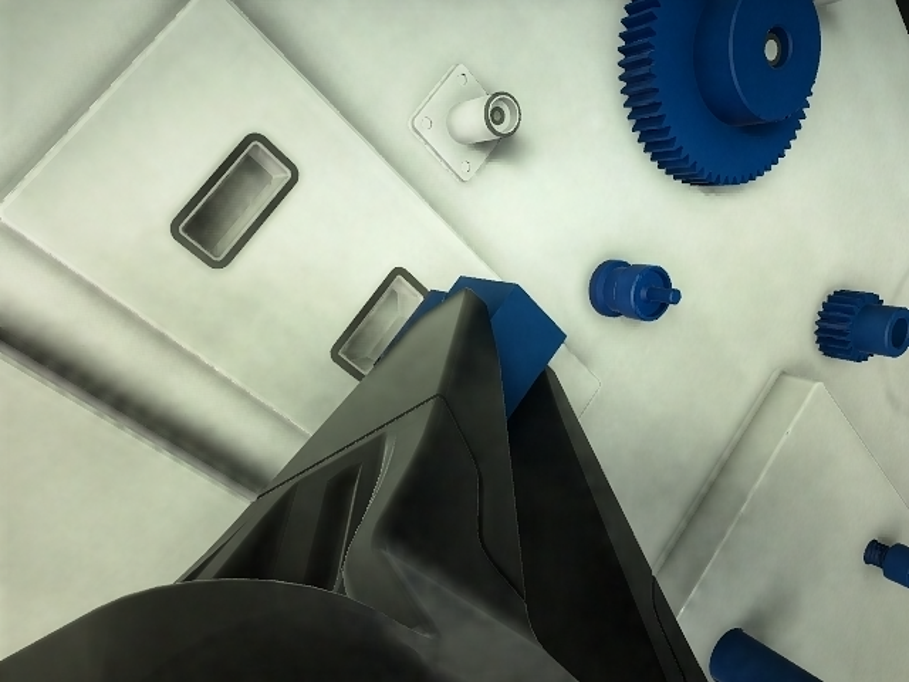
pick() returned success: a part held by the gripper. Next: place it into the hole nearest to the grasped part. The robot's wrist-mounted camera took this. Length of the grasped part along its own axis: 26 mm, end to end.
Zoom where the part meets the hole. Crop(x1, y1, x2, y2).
crop(290, 220, 520, 450)
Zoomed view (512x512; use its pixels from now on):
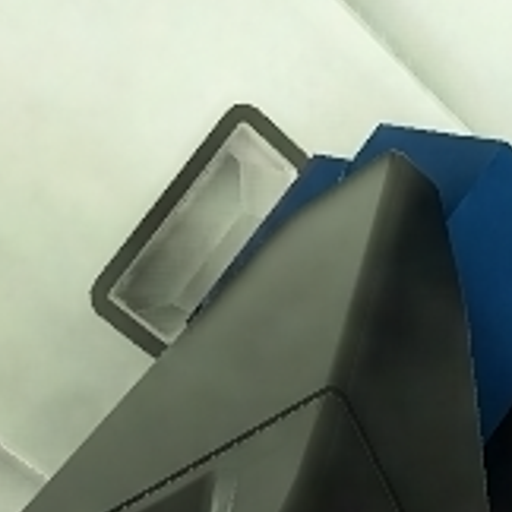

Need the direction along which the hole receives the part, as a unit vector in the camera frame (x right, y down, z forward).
[-0.49, -0.16, 0.86]

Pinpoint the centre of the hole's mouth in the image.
[220, 244]

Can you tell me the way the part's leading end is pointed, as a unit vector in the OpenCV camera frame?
[-0.49, -0.15, 0.86]

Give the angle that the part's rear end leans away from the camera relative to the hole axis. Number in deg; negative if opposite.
-1

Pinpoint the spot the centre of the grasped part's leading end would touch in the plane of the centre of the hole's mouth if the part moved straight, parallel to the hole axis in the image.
[196, 235]

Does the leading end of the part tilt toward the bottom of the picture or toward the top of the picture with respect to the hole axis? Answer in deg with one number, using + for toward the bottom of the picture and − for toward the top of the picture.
0

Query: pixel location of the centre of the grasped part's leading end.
[286, 267]

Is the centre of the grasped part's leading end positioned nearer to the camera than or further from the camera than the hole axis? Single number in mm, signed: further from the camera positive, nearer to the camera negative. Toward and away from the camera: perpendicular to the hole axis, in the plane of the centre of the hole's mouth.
-2.4

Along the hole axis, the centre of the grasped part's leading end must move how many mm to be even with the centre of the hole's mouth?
17.7 mm
